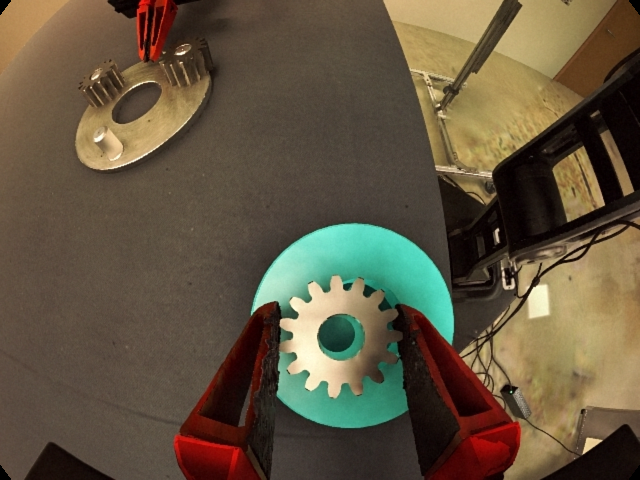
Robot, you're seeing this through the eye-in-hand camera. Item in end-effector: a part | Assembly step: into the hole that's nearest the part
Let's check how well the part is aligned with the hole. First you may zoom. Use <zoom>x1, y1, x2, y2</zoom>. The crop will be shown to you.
<zoom>210, 220, 460, 470</zoom>
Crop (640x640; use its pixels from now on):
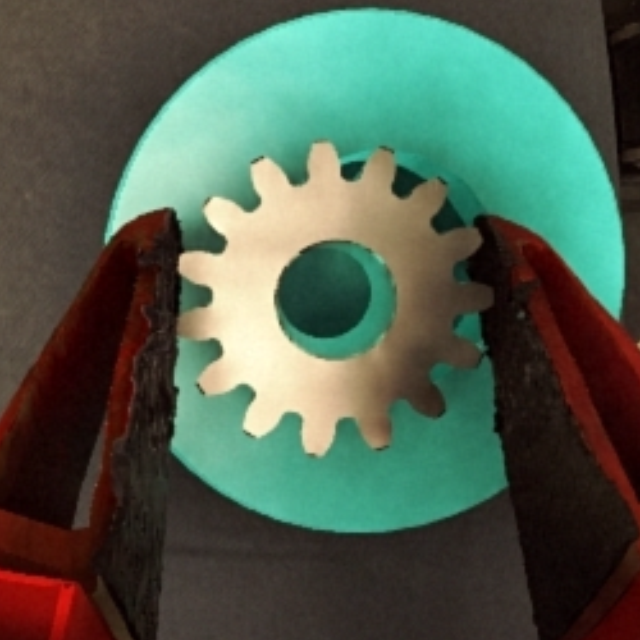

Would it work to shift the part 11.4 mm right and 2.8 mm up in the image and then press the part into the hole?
Not yet. Tilt the part's tail end 4.6° right, pivoting on its leading end. Then make that move, and guide it straight in.

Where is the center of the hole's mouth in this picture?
[385, 273]

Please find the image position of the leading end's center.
[324, 293]

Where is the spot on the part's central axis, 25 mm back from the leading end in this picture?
[335, 300]

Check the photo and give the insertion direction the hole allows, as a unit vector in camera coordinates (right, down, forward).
[-0.08, 0.28, 0.96]

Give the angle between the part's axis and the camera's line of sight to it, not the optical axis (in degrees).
3.9°

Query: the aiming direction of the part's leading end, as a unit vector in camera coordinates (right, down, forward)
[0.00, 0.31, 0.95]

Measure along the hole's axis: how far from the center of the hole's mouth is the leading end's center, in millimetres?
Unclear when looking along the axis: about 1 to 14 mm. A look from the side would help.

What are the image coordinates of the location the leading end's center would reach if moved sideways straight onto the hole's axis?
[392, 274]

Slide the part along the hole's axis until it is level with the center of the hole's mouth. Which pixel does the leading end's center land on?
[320, 291]
